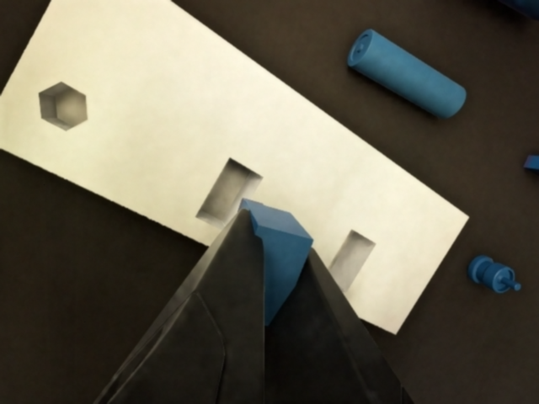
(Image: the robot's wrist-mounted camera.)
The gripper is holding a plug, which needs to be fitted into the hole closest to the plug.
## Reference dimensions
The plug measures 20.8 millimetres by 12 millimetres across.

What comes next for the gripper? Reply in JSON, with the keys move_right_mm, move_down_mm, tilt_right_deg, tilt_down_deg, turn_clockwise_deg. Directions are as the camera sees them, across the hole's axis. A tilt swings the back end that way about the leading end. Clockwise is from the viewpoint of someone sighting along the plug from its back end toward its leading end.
{"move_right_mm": -0.6, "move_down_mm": -4.7, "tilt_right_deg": 4, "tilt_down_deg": -4, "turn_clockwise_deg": 13}
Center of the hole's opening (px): [229, 196]
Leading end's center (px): [246, 229]
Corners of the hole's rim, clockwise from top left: [229, 157], [263, 177], [229, 234], [195, 217]
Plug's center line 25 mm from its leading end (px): [266, 274]
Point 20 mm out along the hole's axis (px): [243, 212]
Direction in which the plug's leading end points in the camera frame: [-0.23, -0.30, 0.93]
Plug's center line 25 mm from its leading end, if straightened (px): [274, 266]
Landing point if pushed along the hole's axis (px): [232, 210]
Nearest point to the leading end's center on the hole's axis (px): [243, 213]
